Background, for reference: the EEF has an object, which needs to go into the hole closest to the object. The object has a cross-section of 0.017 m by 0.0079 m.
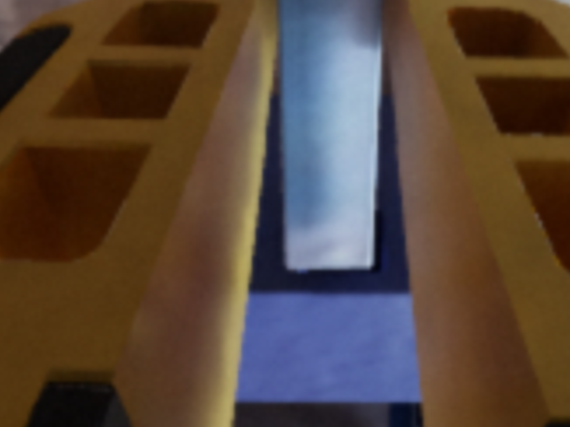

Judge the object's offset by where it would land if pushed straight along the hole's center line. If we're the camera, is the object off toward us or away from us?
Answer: toward us

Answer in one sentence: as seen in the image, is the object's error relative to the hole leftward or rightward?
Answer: Its error is leftward.

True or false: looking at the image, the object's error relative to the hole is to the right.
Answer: False
